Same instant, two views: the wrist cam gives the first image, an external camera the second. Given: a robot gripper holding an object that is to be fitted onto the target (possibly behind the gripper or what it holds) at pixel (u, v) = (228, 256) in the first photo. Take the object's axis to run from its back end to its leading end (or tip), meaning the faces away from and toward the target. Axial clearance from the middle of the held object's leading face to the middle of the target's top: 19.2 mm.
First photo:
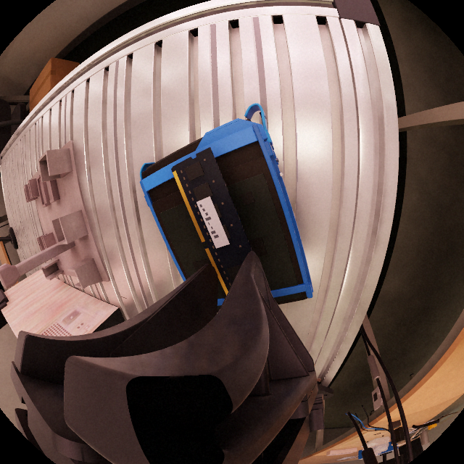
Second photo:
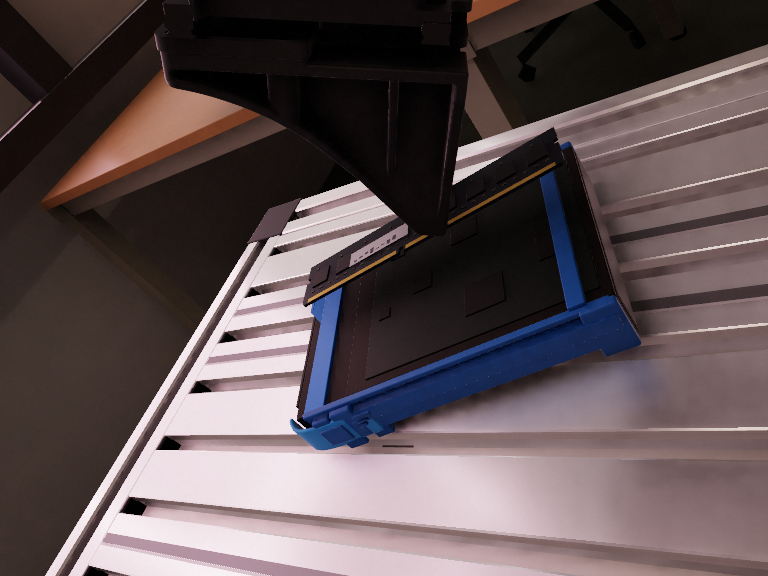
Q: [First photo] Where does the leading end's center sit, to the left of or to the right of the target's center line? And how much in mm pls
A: 6.3 mm right
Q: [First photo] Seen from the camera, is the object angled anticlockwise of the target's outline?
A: Yes
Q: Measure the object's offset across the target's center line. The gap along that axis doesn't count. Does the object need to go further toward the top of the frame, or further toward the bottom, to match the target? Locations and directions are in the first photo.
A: Further toward the bottom
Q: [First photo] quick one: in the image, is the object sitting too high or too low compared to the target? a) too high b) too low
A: a
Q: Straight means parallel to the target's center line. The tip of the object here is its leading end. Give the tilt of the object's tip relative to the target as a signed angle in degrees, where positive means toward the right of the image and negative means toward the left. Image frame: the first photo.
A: -1.6°
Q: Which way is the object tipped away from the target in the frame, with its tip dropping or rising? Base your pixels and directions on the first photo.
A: dropping
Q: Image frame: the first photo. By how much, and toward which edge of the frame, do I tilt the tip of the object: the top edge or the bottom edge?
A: 3.2° toward the top edge
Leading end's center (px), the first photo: (229,251)
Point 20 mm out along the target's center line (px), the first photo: (220,269)
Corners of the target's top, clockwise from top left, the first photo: (153,215), (271,169), (308,296), (201,312)
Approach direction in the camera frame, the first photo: [0.26, -0.33, 0.91]
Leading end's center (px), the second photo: (424,225)
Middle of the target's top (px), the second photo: (467,259)
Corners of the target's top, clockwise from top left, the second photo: (378,236), (561,144), (602,294), (361,388)
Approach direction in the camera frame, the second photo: [0.56, 0.64, 0.53]
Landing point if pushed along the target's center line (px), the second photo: (446,253)
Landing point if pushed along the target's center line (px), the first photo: (236,241)
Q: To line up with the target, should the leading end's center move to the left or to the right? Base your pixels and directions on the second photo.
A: Right
